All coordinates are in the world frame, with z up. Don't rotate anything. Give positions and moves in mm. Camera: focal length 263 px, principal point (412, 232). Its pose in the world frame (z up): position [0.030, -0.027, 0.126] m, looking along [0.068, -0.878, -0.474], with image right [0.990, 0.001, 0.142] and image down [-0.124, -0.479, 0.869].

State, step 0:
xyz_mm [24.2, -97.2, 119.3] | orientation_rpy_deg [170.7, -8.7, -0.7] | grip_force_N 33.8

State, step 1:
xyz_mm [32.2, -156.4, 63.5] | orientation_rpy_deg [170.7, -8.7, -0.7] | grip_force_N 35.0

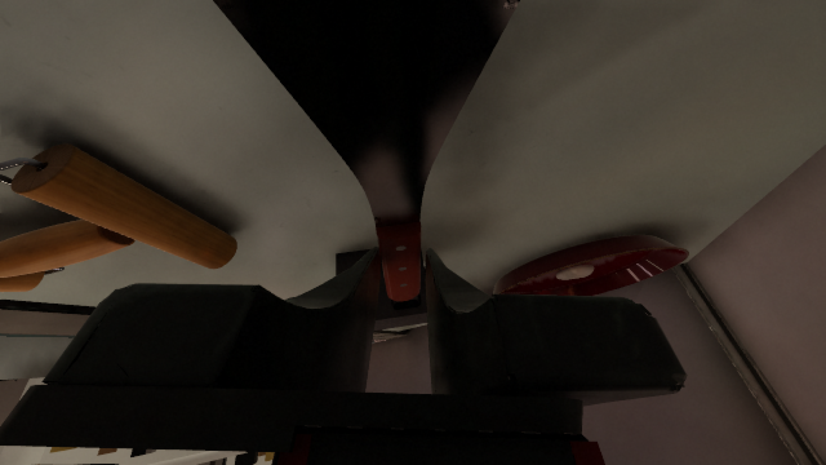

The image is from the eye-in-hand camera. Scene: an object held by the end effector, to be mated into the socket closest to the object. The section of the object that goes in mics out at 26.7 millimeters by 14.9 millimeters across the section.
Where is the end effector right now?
[32.2, -156.4, 63.5]

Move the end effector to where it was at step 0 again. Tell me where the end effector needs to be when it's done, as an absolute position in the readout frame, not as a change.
[24.2, -97.2, 119.3]
